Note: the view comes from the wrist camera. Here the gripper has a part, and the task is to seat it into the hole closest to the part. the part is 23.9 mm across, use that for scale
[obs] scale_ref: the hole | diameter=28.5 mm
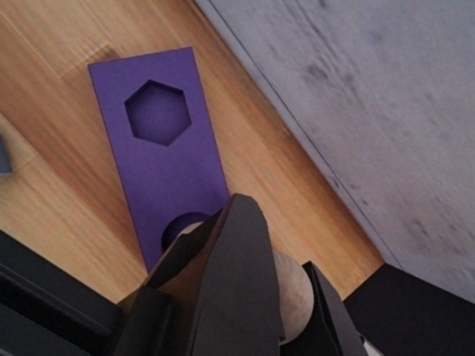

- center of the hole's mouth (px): [194, 244]
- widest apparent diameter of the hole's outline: 67 px
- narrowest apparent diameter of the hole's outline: 63 px
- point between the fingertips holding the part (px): [257, 255]
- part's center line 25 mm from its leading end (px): [226, 269]
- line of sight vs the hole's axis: 16 degrees
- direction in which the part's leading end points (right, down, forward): [-0.41, 0.04, 0.91]
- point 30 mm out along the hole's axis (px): [200, 267]
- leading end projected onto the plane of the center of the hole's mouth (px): [197, 241]
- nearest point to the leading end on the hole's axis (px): [197, 256]

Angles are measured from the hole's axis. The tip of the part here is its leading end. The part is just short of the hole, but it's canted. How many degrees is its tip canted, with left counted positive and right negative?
+12°

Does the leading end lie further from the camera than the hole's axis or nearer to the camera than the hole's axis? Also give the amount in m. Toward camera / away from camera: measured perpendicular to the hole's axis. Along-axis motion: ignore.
0.0007 m nearer

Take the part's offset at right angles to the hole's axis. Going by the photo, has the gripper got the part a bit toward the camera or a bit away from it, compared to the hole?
A bit toward the camera, 0.7 mm.

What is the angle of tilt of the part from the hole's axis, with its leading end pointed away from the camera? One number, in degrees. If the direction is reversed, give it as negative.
+1
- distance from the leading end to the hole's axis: 0.0019 m
